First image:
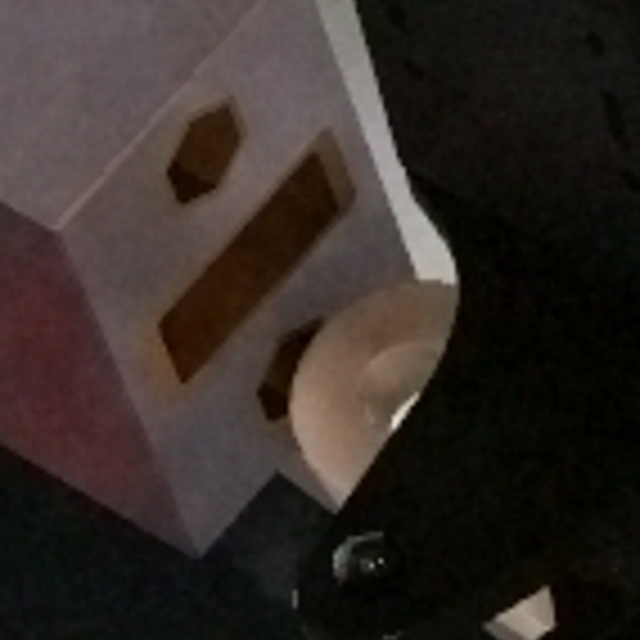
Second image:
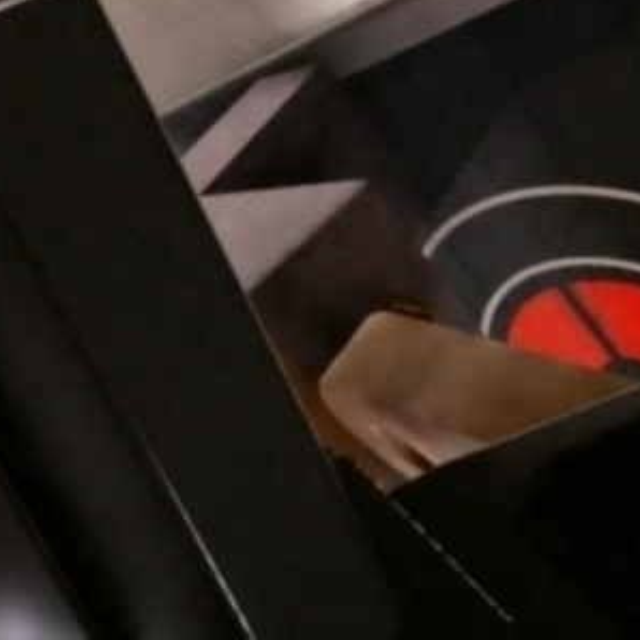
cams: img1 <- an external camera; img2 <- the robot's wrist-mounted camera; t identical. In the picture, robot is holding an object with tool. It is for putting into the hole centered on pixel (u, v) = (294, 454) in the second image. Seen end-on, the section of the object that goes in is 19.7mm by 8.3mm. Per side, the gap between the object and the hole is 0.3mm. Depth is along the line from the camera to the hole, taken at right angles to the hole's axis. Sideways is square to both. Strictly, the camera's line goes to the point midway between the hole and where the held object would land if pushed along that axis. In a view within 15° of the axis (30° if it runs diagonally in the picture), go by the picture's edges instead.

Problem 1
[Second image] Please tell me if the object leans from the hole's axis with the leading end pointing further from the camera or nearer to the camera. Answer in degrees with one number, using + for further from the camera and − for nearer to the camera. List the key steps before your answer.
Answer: If it were straight, the object would be seen about 28° from end-on
It's seen about 34° from end-on
Its rear end leans 34 - 28 = 6° further from the camera, so its leading end points nearer to the camera
Final answer: -6
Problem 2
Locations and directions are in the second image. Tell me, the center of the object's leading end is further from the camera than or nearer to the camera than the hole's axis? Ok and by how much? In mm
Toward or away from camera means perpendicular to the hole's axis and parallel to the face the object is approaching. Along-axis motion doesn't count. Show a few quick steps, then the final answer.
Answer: The second image: leading end at (374, 394), hole at (294, 454)
The first image: leading end at (337, 346), hole at (249, 267)
Let g be the gap along the axis, d the offset away from the second image's camera, and s the offset downward in the second image
s ≈ -7.3 mm
In the second image it looks 4.9 mm out along the axis: 0.43 g + 0.9 d + 0.06 s = 4.9
In the first image it looks 9.3 mm out along the axis: 0.85 g + 0.07 d - 0.52 s = 9.3
Solving: g = 6.2 mm, d = 3.0 mm
Final answer: further, 3.0 mm
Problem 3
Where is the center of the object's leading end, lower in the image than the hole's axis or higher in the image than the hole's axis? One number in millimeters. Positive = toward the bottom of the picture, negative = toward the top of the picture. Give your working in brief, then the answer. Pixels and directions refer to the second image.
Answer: Leading end at (374, 394), hole at (294, 454)
Gap along the axis ≈ 6.3 mm
Pushed straight in, it lands at (345, 388)
Its miss has a component of 77.5 px toward the top of the picture
Scale that way ≈ 10.65 px/mm
Offset = 77.5 / 10.65 = 7.3 mm
Final answer: -7.3
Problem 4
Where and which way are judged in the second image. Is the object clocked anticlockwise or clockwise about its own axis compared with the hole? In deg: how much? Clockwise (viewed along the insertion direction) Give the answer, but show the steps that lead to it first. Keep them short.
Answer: Across its leading end, its midline runs from (347, 430) to (399, 360)
Matched to the hole, that would run from (343, 426) to (403, 364)
So it's rolled about 8° anticlockwise
Final answer: anticlockwise, 8 deg
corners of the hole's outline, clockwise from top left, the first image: (315, 146), (340, 211), (182, 387), (156, 324)
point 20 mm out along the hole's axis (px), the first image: (437, 373)
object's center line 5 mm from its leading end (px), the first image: (379, 378)
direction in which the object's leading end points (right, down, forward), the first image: [-0.63, -0.47, 0.62]
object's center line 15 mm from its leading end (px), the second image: (467, 426)
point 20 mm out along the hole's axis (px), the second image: (392, 489)
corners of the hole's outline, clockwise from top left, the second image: (193, 413), (264, 345), (387, 492), (324, 562)
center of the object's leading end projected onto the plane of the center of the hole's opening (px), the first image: (279, 313)
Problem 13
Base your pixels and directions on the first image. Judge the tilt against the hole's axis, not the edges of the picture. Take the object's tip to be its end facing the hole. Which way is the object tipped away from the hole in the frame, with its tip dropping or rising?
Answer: rising
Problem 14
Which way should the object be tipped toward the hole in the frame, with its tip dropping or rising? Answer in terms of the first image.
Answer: dropping
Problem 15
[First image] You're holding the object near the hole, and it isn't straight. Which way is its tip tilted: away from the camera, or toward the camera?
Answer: away
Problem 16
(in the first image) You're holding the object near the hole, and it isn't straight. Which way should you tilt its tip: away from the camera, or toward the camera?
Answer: toward
